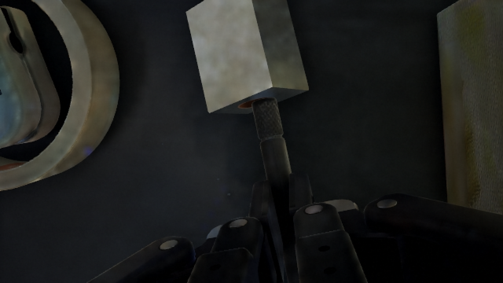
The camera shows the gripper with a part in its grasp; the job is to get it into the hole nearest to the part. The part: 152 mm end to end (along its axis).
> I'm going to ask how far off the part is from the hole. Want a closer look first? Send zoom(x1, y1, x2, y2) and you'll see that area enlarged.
zoom(180, 60, 340, 220)
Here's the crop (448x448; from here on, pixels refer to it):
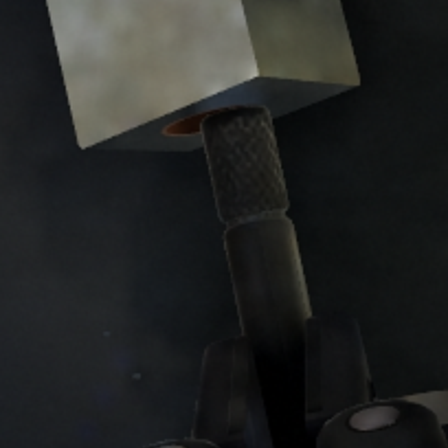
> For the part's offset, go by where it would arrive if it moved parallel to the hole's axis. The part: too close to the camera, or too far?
Too close
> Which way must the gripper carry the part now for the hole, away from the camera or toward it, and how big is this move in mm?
Away from the camera, 8 mm.
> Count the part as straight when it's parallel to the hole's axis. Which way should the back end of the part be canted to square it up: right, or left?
It should be canted right.
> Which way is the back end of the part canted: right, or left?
It's canted left.
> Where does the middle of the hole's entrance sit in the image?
(213,120)
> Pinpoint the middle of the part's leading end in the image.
(233,112)
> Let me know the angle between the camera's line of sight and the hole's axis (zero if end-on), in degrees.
78
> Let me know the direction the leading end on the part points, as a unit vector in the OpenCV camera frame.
[-0.20, -0.98, 0.07]
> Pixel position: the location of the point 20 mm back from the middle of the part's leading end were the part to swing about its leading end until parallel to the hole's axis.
(269,261)
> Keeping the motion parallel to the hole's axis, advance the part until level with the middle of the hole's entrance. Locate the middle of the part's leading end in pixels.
(231,102)
